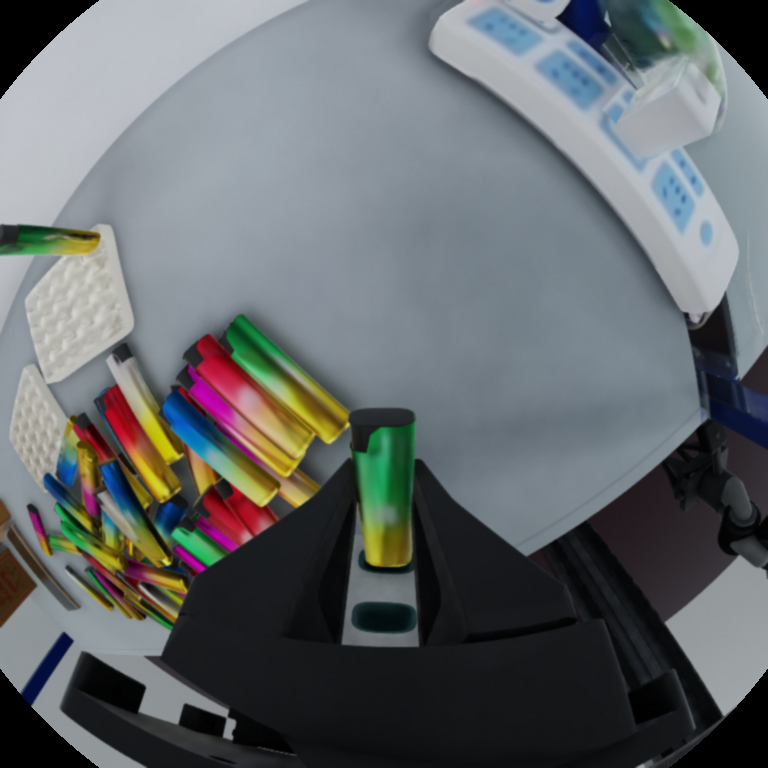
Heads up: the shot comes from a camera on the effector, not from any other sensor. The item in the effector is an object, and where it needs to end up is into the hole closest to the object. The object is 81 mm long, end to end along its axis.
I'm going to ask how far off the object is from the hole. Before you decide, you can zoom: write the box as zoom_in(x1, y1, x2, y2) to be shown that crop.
zoom_in(270, 410, 500, 640)
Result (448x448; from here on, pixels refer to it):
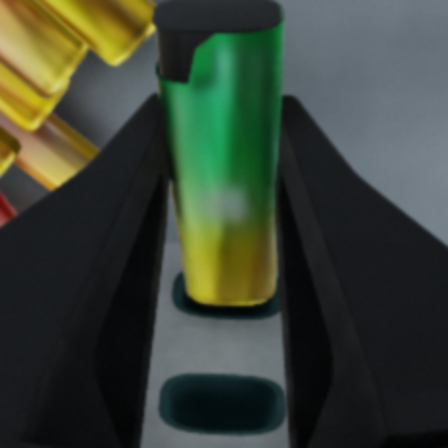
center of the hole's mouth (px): (228, 293)
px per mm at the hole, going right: 4.0
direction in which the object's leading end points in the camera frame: [0.04, 0.88, 0.47]
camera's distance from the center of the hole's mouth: 16.9 cm
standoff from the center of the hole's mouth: 8.2 mm
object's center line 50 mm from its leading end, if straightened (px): (248, 145)
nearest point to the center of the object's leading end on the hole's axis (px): (230, 275)
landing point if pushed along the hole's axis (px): (228, 306)
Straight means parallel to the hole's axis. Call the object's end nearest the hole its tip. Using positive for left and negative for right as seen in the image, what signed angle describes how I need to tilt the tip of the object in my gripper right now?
5°
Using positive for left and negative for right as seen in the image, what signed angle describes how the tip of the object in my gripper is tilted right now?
-5°
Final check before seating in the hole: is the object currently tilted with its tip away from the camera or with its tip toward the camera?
It is tilted with its tip 2° away from the camera.
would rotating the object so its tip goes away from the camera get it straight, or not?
no
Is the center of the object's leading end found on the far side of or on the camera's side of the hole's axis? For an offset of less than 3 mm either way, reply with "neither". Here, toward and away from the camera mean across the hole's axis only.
camera's side
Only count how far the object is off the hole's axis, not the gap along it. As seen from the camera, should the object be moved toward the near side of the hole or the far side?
far
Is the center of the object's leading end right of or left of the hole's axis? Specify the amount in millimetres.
right, 0.6 mm
